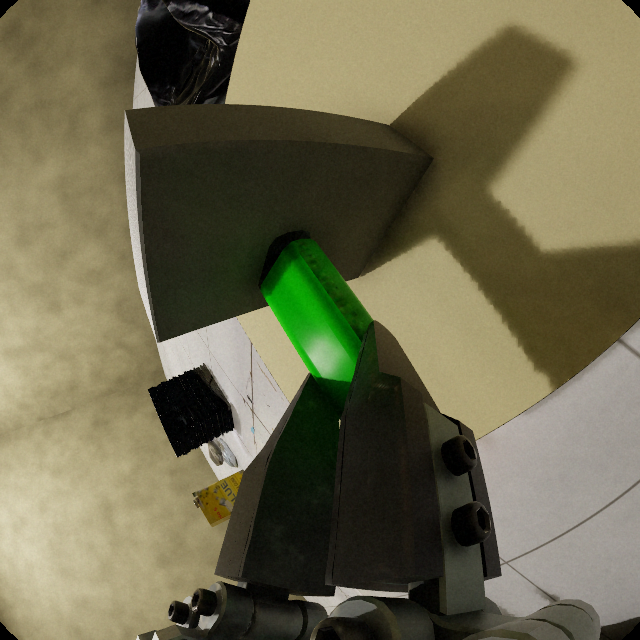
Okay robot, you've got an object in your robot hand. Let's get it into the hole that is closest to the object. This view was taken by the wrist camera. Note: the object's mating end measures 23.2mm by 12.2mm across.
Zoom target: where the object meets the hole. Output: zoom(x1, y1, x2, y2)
zoom(190, 170, 440, 420)
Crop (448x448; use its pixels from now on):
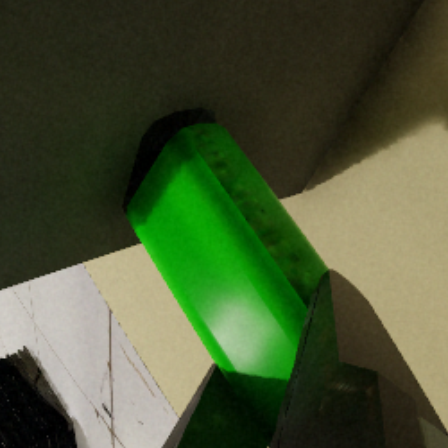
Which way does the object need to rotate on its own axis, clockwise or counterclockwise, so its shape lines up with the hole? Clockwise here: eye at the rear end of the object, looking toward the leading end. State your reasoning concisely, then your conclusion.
Across its leading end, its midline runs from (144, 216) to (207, 123)
Matched to the hole, that would run from (156, 214) to (195, 124)
So it's rolled about 13° clockwise
Answer: Counterclockwise
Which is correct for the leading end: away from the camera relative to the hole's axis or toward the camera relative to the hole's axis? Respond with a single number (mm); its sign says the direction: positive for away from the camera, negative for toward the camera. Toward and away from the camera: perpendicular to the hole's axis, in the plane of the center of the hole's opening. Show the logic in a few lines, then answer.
Leading end at (173, 173), hole at (167, 165)
Gap along the axis ≈ 3.3 mm
Pushed straight in, it lands at (164, 159)
Its miss has a component of 6.8 px toward the camera
Scale that way ≈ 3.12 px/mm
Offset = 6.8 / 3.12 = 2.2 mm
Answer: -2.2
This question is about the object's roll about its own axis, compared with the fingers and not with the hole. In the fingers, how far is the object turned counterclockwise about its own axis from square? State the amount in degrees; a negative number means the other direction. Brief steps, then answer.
Across its leading end, its midline runs from (144, 216) to (207, 123)
Square in the fingers, that would run from (135, 217) to (216, 124)
So it's rolled about 11° counterclockwise
Answer: 11
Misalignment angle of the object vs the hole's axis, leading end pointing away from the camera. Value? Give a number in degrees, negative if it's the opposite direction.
-3
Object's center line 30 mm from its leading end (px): (274, 322)
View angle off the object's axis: 62°
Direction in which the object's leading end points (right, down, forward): [-0.54, -0.80, 0.28]
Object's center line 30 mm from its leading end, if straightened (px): (275, 318)
